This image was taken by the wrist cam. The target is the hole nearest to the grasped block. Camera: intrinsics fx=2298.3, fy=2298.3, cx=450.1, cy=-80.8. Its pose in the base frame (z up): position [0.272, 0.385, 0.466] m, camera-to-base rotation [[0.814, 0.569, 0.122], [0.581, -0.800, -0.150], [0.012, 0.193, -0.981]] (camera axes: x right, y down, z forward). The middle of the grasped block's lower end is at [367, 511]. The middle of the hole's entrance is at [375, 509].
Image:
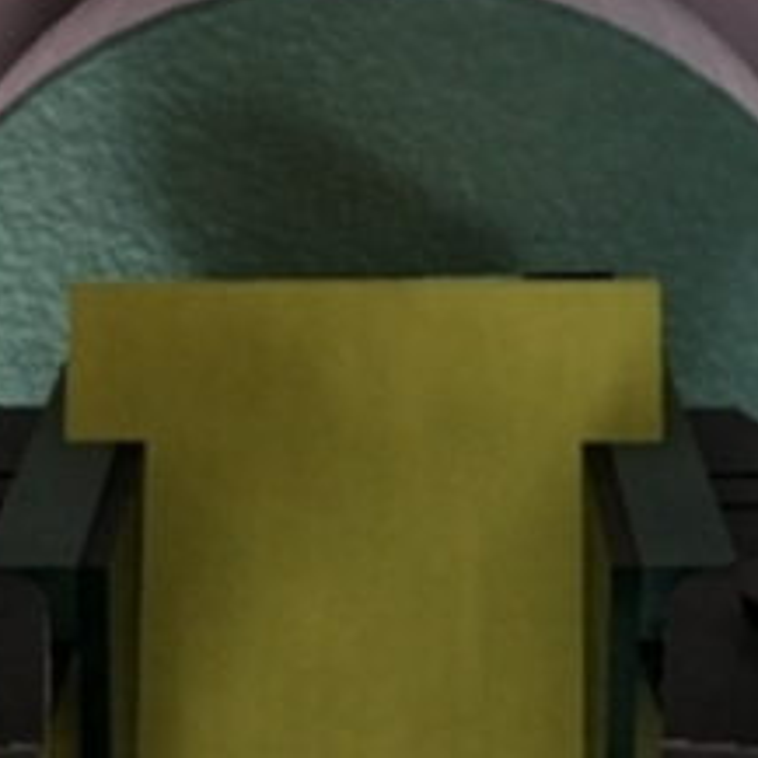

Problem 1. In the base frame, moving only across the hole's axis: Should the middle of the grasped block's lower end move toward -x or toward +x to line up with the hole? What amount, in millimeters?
4.3 mm +x
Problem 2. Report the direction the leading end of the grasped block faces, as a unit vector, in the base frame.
[0.18, -0.29, -0.94]
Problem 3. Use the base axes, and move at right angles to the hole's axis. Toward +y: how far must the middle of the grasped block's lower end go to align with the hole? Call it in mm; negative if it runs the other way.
-5.6
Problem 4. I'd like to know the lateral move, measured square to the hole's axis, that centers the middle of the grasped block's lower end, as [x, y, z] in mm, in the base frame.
[4.3, -5.6, 0.0]
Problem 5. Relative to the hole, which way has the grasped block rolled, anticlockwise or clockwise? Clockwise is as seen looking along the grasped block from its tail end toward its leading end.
clockwise
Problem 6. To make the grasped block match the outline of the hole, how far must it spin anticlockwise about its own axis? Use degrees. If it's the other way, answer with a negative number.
2.1
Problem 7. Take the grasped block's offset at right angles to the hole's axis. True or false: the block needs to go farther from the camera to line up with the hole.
True
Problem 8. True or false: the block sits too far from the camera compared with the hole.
False
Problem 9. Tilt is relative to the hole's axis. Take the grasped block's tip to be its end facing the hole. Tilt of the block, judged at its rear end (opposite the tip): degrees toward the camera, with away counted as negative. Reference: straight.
20.0°
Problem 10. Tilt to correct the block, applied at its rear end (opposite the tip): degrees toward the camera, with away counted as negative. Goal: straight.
-20.0°
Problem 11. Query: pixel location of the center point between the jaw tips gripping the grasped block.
[366, 515]
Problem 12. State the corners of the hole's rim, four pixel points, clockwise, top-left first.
[106, 288], [625, 270], [633, 721], [135, 739]
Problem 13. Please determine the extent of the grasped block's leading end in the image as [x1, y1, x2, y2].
[120, 280, 610, 751]
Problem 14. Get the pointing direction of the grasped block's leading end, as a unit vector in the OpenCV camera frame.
[-0.03, 0.15, 0.99]
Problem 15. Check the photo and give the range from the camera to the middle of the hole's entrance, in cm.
18.6 cm
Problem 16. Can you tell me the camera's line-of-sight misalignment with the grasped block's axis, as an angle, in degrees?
5.6
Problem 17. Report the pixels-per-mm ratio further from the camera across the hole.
11.9
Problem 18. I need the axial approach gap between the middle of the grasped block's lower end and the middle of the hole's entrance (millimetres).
15.2
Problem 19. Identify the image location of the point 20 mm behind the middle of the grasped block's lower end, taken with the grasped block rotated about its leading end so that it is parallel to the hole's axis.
[359, 654]
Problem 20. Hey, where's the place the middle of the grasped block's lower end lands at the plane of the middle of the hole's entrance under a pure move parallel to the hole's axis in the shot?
[371, 424]
